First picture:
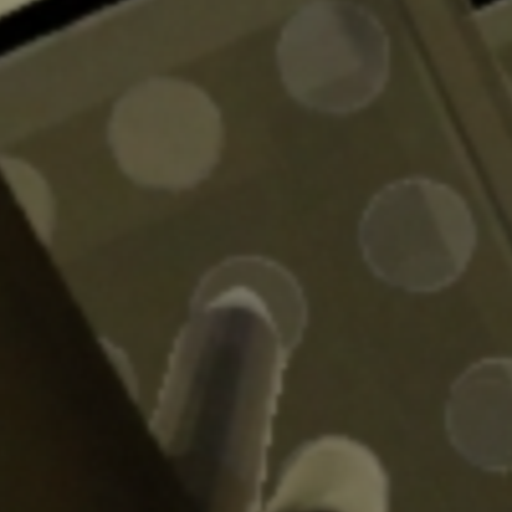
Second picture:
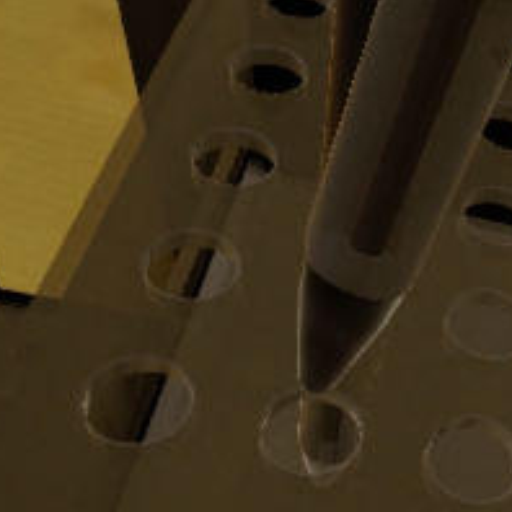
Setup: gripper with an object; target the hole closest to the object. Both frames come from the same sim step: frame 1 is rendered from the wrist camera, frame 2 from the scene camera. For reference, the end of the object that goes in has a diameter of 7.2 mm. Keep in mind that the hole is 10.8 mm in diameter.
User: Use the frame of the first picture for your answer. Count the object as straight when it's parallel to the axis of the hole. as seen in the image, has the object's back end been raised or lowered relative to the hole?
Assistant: it's been lowered.

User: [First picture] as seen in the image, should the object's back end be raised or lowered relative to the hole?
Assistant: it should be raised.

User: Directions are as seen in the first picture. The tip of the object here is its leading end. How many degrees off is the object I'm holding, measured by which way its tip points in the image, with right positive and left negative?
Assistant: 2°
